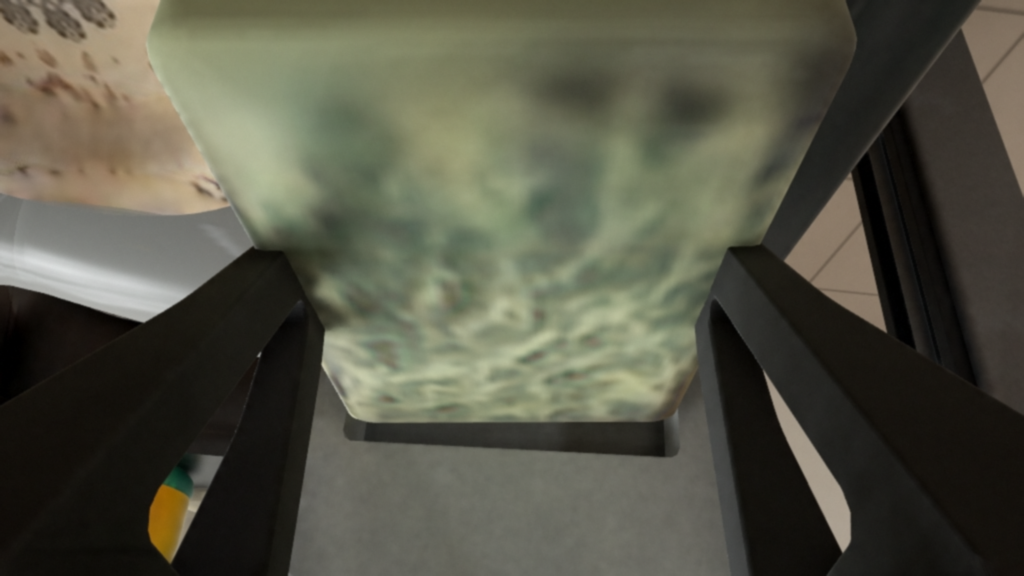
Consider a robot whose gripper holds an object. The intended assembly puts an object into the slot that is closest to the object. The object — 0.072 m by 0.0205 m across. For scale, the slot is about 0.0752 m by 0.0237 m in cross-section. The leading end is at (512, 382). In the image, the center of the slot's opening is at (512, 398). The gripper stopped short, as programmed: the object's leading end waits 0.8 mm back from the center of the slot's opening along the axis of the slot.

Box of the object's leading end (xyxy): [361, 342, 664, 424]
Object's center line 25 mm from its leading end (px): (510, 334)
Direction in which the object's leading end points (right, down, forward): [0.01, 0.50, 0.87]
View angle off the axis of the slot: 22°
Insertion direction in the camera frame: [0.02, 0.51, 0.86]
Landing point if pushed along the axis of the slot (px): (512, 384)
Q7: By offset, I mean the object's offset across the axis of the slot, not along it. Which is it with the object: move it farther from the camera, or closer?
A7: Move it closer to the camera, 3.6 mm.
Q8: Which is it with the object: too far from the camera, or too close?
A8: Too far from the camera, 3.6 mm.
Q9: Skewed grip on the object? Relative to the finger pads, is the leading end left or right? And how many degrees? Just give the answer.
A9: 1° left
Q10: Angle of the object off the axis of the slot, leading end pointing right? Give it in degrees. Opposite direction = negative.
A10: -1
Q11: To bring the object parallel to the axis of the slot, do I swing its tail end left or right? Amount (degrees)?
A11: 1° left
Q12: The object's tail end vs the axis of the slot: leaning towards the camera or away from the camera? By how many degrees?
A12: 1° towards
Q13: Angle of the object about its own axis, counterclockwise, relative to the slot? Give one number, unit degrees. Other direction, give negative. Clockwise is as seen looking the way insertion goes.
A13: 3
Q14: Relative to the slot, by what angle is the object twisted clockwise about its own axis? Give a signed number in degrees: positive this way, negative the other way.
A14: -3
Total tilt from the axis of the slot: 1°
